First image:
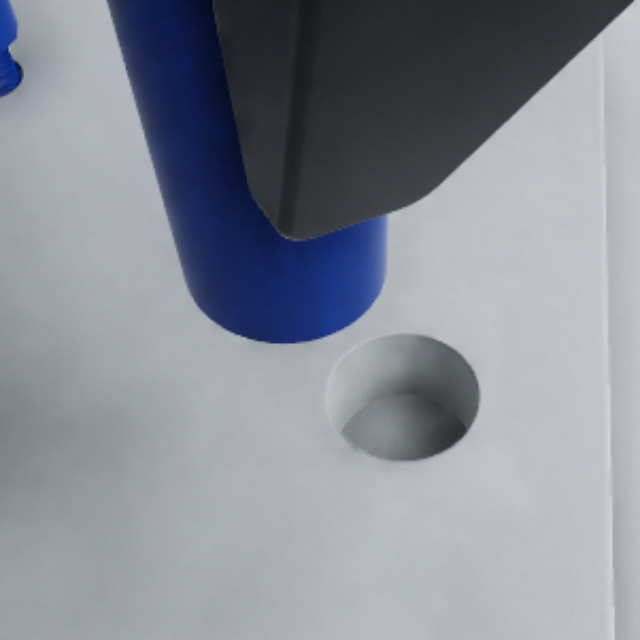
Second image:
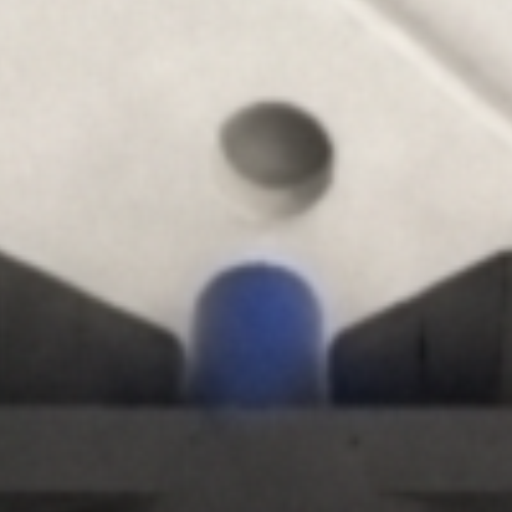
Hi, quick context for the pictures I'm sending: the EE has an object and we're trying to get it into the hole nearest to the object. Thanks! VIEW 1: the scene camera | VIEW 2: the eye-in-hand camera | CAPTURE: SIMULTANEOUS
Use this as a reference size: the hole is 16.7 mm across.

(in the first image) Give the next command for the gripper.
Tilt the object's back end 3° farther from the camera, pivoting on its leading end. Shift the object 9.7 mm right and 5.2 mm farther from the camera. Then guide it straight in.
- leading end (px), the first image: (288,264)
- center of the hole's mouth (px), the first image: (404,394)
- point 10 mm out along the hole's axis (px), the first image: (403,342)
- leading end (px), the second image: (257,323)
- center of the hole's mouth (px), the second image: (271,161)
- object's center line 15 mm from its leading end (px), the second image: (256,377)
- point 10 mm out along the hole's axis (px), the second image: (266,184)
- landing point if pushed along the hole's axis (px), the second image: (272,237)
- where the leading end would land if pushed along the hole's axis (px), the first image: (317,443)
